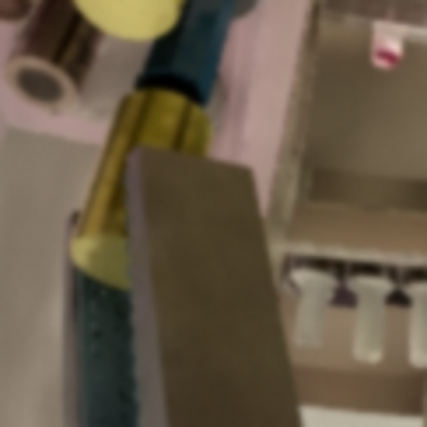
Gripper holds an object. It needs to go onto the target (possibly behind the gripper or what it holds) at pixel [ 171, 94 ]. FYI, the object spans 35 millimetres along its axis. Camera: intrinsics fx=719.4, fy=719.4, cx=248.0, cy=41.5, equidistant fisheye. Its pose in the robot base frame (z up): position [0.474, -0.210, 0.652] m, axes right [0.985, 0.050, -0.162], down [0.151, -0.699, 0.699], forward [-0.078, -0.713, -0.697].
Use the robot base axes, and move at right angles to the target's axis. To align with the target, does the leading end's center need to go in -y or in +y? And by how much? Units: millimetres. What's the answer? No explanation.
+y, 5 mm

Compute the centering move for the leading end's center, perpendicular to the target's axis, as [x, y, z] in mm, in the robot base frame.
[0.9, 5.2, 0.0]

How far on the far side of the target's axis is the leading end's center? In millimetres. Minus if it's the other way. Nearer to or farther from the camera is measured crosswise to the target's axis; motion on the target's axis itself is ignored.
5

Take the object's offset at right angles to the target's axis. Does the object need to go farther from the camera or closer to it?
Closer to the camera, by 5 mm.

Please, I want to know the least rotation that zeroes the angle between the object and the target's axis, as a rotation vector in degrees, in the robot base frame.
[3, -1, 0]
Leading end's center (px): (163, 122)
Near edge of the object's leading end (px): (173, 90)
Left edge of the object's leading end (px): (115, 108)
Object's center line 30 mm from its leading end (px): (129, 243)
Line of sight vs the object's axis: 51 degrees
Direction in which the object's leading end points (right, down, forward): [0.13, -0.66, 0.73]
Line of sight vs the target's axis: 51 degrees
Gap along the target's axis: 4 mm
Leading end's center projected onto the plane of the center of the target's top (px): (167, 109)
